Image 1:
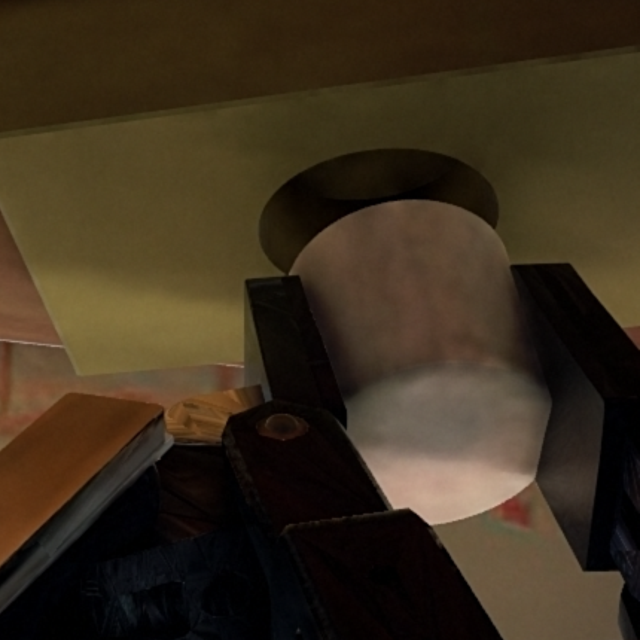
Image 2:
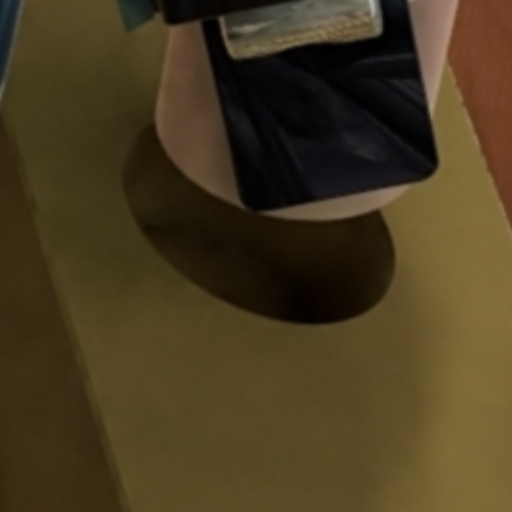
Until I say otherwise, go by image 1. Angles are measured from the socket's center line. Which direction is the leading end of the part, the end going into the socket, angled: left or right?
left

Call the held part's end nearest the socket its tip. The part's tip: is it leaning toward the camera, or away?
away

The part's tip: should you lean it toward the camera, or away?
toward

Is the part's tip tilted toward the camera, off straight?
No.

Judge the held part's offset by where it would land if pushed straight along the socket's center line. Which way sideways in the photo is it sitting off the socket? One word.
right

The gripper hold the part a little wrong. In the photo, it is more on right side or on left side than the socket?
Right side

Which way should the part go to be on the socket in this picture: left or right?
left
